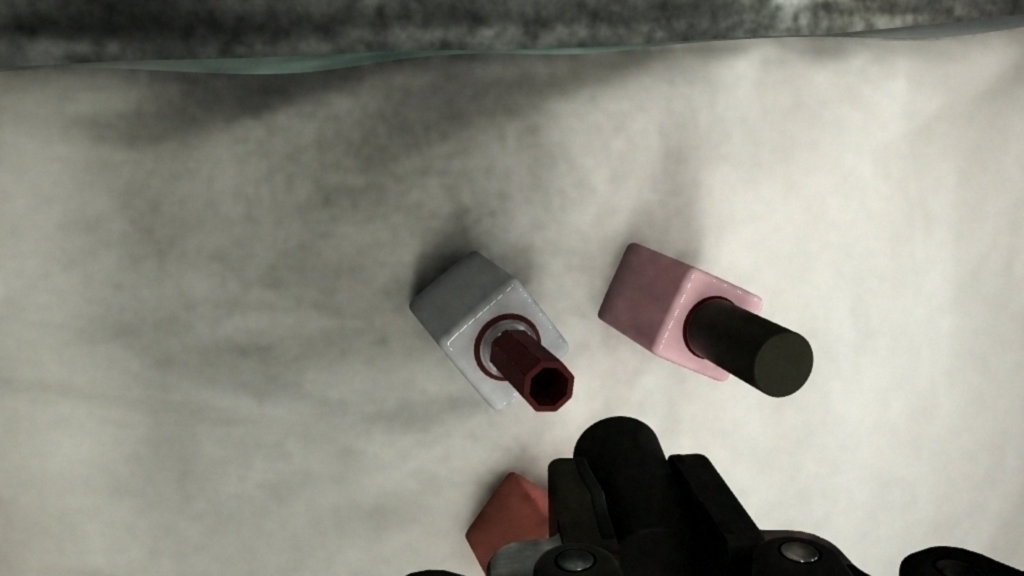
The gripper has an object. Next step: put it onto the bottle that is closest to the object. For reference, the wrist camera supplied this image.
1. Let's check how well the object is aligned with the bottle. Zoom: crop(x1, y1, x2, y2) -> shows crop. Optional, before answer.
crop(470, 186, 860, 576)
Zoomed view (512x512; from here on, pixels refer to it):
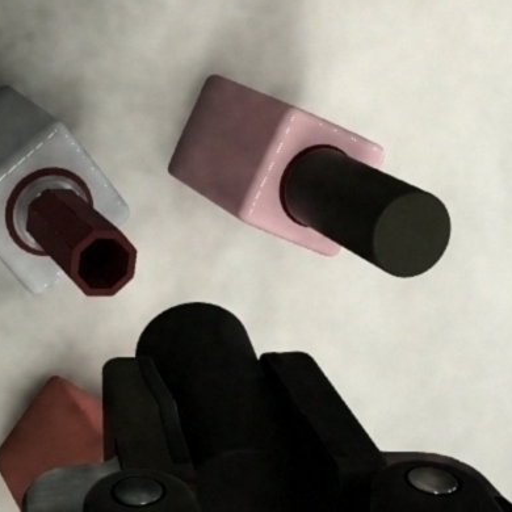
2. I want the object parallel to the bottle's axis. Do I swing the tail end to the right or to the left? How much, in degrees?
right, 13°
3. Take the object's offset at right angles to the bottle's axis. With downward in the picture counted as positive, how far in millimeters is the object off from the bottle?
+1.5 mm
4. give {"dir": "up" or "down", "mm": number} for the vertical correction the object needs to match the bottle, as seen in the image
{"dir": "up", "mm": 1.5}
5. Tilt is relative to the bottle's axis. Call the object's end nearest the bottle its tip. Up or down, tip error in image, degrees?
Up 9°
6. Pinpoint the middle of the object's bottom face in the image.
(192, 351)
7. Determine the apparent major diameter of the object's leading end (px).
115 px
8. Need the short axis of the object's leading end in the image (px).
98 px
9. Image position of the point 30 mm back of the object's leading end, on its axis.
(233, 482)
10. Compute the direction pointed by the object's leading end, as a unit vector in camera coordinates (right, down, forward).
[-0.07, -0.37, 0.93]
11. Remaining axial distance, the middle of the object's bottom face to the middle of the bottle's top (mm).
36.6 mm
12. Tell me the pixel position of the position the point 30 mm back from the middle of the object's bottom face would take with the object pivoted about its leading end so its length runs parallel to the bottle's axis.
(289, 445)
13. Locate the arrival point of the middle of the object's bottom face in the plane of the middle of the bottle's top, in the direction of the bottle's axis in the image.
(108, 271)
